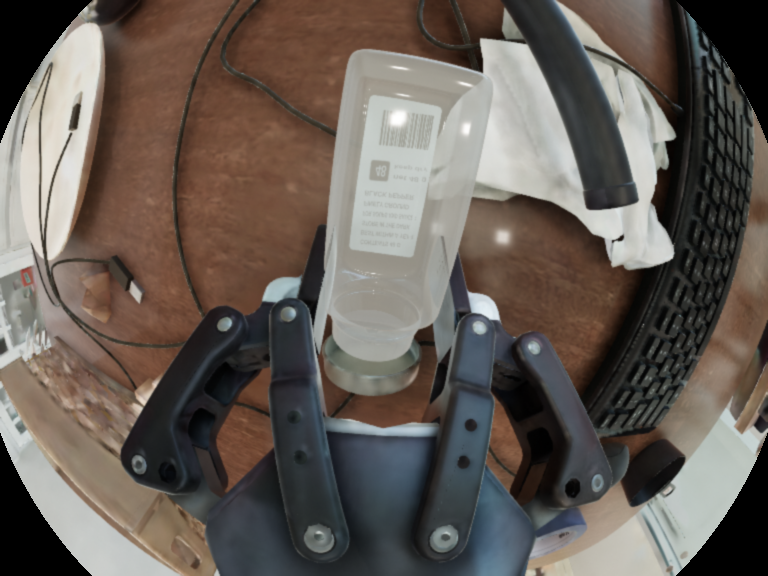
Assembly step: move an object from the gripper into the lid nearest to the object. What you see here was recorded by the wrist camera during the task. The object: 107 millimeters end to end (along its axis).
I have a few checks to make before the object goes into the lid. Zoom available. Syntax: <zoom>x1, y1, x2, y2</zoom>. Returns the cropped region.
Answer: <zoom>120, 0, 570, 450</zoom>
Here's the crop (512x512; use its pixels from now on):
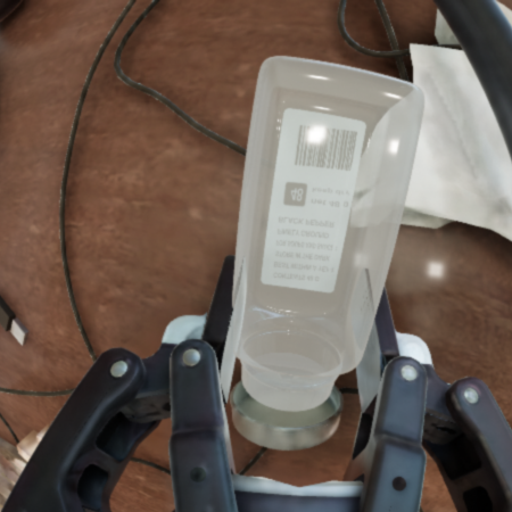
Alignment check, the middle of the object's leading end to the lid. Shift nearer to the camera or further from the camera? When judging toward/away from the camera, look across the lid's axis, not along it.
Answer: nearer
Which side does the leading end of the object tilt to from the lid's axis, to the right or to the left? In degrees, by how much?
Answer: 5.1° left
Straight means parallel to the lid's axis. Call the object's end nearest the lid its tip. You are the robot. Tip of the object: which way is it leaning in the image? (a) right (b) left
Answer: b
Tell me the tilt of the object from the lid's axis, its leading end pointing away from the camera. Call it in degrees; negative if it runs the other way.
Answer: 11.1
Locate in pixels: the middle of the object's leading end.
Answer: (287, 379)
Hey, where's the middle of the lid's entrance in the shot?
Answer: (287, 395)
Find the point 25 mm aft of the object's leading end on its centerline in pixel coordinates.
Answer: (296, 324)
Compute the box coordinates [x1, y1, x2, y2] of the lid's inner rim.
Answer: [234, 372, 339, 425]
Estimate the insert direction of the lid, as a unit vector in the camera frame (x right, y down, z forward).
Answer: [-0.06, 0.95, 0.31]
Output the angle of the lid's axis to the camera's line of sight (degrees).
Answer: 59.5
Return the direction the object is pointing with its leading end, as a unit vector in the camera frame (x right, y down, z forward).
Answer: [-0.15, 0.86, 0.49]
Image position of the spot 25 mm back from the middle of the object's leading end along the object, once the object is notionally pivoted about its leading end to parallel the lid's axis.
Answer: (290, 319)
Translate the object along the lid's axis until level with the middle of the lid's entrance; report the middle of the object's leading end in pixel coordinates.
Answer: (286, 392)
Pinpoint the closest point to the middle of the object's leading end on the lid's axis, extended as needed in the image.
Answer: (287, 382)
